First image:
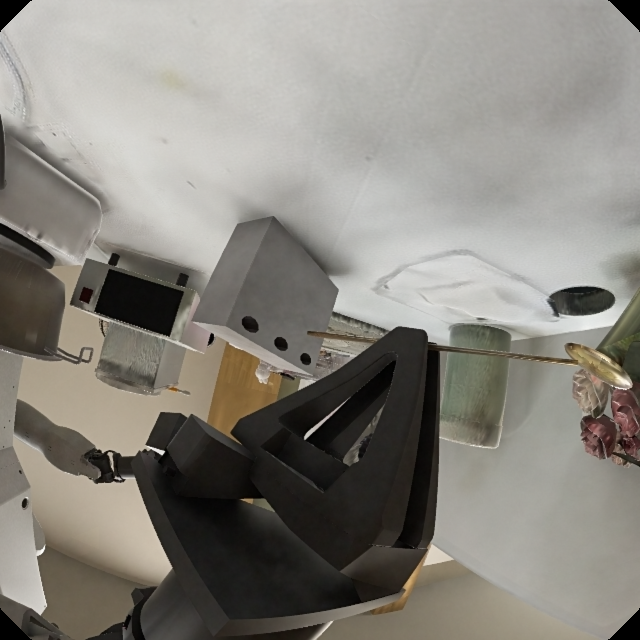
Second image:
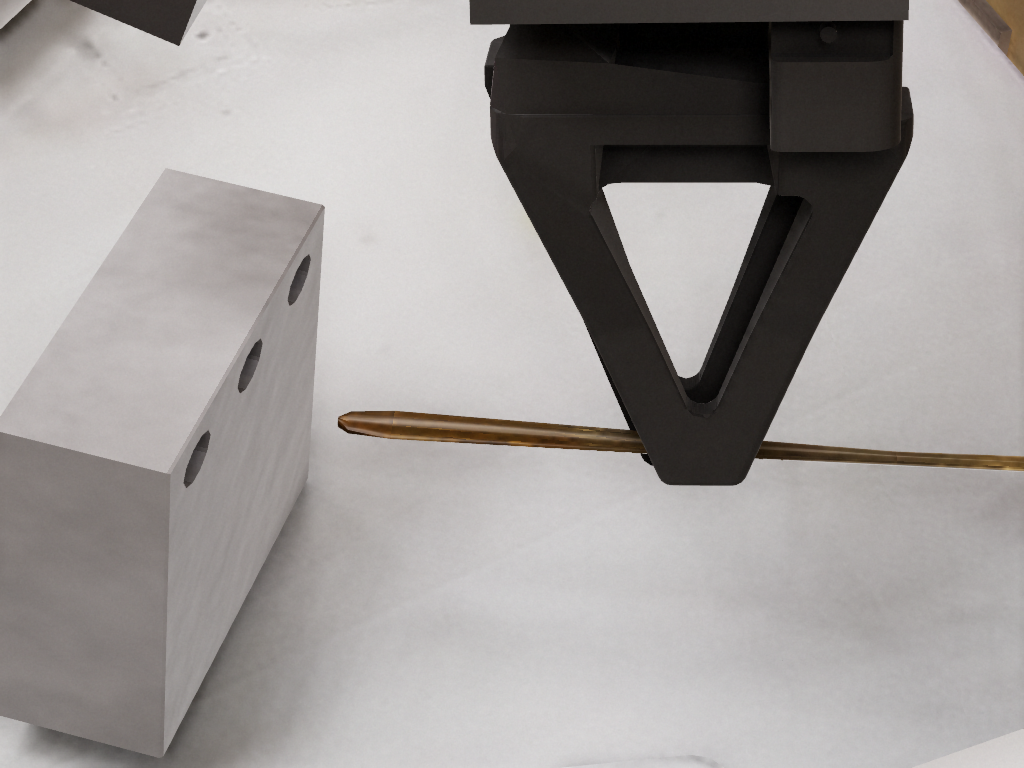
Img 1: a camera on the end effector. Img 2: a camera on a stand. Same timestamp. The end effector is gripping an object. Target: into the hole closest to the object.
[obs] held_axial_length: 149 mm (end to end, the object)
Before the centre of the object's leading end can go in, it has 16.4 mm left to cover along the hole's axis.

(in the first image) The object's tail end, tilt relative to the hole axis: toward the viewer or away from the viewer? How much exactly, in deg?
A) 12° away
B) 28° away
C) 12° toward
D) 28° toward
C
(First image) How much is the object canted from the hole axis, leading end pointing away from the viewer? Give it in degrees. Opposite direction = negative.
12
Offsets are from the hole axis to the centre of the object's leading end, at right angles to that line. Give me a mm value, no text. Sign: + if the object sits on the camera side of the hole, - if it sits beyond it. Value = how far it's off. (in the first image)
-2
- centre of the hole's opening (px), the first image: (281, 343)
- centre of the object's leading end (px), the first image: (308, 333)
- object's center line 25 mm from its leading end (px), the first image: (343, 337)
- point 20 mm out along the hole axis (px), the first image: (309, 348)
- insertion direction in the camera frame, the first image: [-0.83, -0.07, 0.55]
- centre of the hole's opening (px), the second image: (250, 366)
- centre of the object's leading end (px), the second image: (338, 421)
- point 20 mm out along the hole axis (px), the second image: (358, 392)
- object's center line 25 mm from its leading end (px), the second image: (479, 430)
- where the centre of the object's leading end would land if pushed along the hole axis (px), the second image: (249, 400)
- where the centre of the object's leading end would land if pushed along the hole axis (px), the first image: (285, 330)
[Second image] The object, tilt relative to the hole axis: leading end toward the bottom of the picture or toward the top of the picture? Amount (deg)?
10° down
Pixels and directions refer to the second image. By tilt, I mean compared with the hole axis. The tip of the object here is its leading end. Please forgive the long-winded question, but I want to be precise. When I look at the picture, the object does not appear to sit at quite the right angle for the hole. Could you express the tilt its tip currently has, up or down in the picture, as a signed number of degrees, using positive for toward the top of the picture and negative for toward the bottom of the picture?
-10°
